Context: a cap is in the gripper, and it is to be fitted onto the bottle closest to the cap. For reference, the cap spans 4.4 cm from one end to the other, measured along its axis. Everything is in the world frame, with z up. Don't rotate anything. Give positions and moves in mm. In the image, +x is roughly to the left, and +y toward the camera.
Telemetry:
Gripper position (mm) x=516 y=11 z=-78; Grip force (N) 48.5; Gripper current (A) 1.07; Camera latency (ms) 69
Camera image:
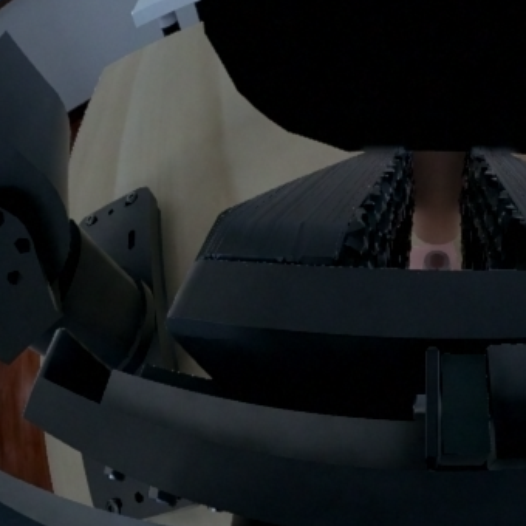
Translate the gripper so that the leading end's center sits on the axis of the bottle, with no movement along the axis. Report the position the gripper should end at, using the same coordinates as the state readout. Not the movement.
x=515 y=13 z=-78
